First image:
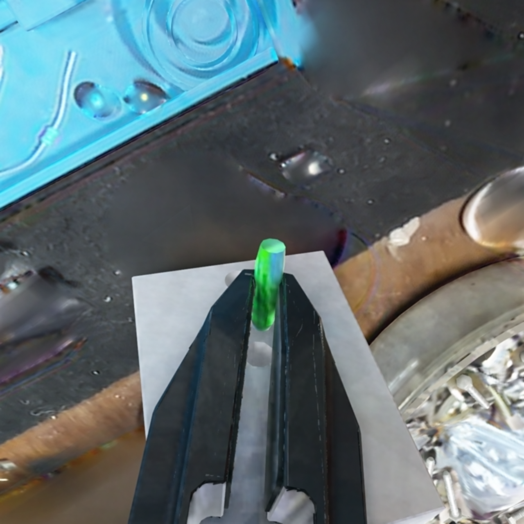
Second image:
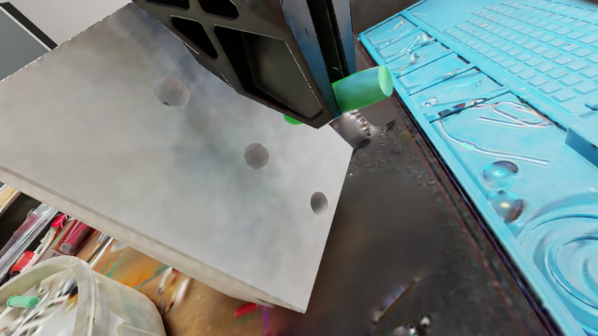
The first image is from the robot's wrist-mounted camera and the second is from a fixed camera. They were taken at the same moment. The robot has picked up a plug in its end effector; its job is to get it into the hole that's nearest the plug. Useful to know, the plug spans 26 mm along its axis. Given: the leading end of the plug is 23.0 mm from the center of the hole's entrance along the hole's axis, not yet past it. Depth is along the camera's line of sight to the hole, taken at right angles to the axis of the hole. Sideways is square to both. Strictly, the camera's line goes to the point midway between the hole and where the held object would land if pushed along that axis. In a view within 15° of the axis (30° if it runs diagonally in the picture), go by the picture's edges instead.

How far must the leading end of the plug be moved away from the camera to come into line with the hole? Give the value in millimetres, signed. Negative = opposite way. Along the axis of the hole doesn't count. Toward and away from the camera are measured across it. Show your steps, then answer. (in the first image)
The first image: leading end at (261, 324), hole at (258, 354)
The second image: leading end at (290, 115), hole at (257, 156)
Let g be the gap along the axis, d the offset away from the first image's camera, and s the offset to the right in the first image
s ≈ -0.5 mm
In the first image it looks 7.8 mm out along the axis: 0.52 g + 0.85 d = 7.8
In the second image it looks -4.9 mm across the axis (down is positive): 1.0 d + 0.1 s = -4.9
Solving: g = 22.9 mm, d = -4.9 mm
Final answer: 4.9

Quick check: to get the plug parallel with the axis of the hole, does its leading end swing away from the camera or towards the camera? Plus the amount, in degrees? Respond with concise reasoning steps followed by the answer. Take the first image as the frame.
Leading end at (261, 324)
20 mm back along its center line: (271, 267)
If it were straight, that would be at (267, 276)
The difference has a component of 10.7 px away from the camera
At about 3.1 px/mm, that's 10.7 / 3.1 = 3.5 mm
Its rear end leans asin(3.5 / 20) = 10° that way, so its leading end points towards the camera
Final answer: Away, 10°

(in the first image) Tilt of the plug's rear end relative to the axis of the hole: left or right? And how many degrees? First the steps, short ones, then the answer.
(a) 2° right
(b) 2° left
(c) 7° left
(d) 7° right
Leading end at (261, 324)
20 mm back along its center line: (271, 267)
If it were straight, that would be at (267, 276)
The difference has a component of 2.4 px right
At about 4.16 px/mm, that's 2.4 / 4.16 = 0.6 mm
Its rear end leans asin(0.6 / 20) = 2° that way, so its leading end points left
Final answer: a
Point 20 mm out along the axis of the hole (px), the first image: (264, 316)
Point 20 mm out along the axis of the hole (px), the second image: (292, 135)
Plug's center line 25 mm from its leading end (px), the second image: (378, 84)
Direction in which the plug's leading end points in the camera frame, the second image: [-0.69, 0.08, 0.72]
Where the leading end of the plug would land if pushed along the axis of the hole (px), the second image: (249, 143)
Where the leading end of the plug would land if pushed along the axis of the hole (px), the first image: (255, 367)

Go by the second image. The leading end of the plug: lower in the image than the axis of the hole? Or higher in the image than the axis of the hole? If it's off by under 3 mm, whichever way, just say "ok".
Higher

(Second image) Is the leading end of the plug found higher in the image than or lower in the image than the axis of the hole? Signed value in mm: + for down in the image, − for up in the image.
-4.9
